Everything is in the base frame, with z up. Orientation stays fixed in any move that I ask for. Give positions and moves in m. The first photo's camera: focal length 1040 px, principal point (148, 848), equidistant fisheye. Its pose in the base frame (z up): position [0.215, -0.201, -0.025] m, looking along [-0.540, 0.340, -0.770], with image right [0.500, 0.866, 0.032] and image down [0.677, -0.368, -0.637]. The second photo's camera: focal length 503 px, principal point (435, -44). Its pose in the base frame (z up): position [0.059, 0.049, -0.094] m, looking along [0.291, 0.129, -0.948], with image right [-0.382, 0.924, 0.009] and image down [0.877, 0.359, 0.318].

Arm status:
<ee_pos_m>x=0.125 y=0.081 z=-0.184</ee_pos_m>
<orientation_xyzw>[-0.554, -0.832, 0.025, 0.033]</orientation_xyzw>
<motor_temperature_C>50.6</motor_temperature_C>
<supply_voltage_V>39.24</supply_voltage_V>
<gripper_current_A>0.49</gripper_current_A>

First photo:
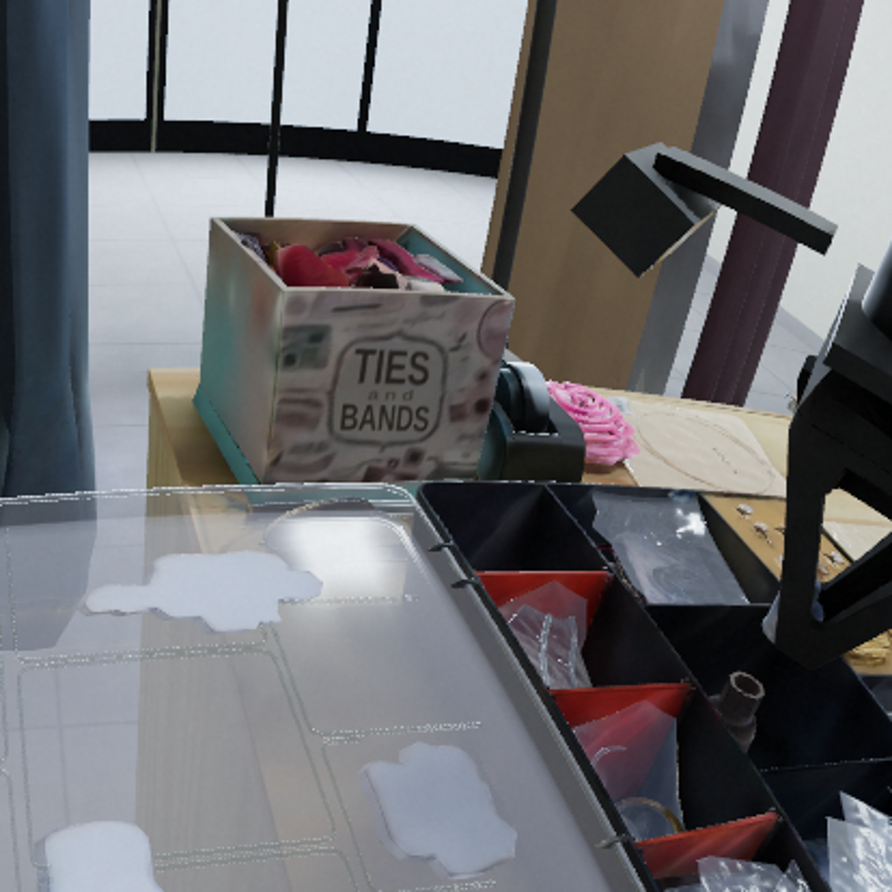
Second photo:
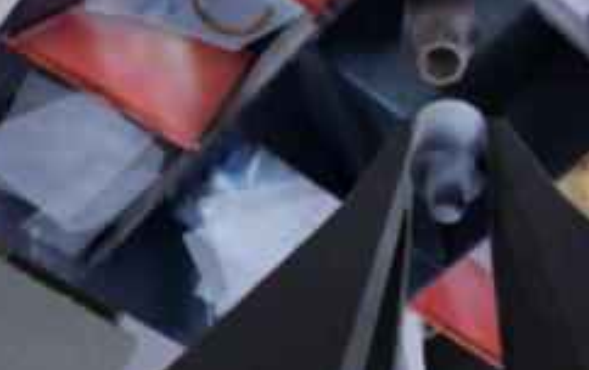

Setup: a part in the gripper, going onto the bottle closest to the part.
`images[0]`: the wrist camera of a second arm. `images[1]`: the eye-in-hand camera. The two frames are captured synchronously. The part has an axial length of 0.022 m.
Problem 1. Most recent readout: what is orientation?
[-0.554, -0.832, 0.025, 0.033]

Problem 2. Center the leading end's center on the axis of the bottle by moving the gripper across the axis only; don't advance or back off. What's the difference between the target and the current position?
x=-0.003 y=-0.003 z=0.000

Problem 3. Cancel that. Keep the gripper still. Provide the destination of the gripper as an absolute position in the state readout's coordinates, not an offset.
x=0.125 y=0.081 z=-0.184
